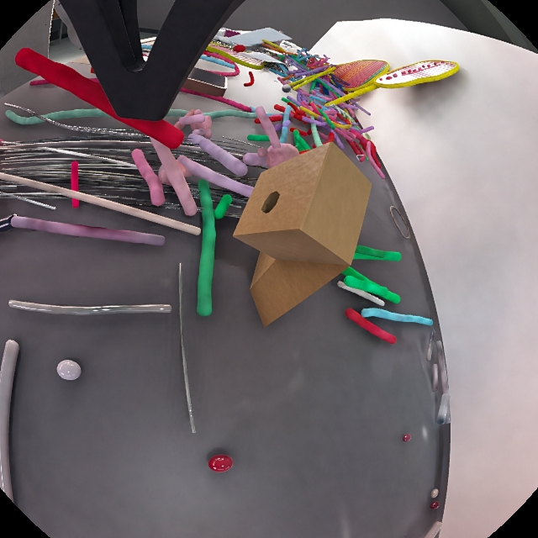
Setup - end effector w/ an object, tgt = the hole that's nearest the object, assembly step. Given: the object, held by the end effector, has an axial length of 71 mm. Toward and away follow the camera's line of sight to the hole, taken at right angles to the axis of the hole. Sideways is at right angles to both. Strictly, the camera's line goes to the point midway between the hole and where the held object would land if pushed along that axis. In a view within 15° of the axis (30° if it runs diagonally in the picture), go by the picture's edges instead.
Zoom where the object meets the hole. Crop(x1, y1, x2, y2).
crop(120, 60, 310, 250)
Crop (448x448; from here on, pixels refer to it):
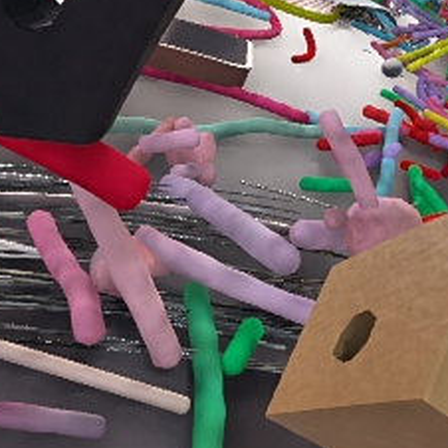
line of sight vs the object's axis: 89°
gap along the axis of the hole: 34 mm
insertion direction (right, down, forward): [0.76, 0.38, 0.53]
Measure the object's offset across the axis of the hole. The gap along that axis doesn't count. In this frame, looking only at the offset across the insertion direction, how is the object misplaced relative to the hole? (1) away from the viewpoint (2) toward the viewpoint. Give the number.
1
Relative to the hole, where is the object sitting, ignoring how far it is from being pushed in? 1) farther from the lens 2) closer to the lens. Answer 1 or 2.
1
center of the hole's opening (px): (353, 336)
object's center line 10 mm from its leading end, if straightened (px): (79, 161)
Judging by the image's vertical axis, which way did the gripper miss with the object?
Up
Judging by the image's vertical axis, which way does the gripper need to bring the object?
Down
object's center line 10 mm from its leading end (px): (81, 157)
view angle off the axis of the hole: 66°
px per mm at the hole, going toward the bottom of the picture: 7.0
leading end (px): (145, 197)
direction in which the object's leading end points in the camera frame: [0.71, 0.40, 0.58]
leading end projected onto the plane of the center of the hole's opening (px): (354, 327)
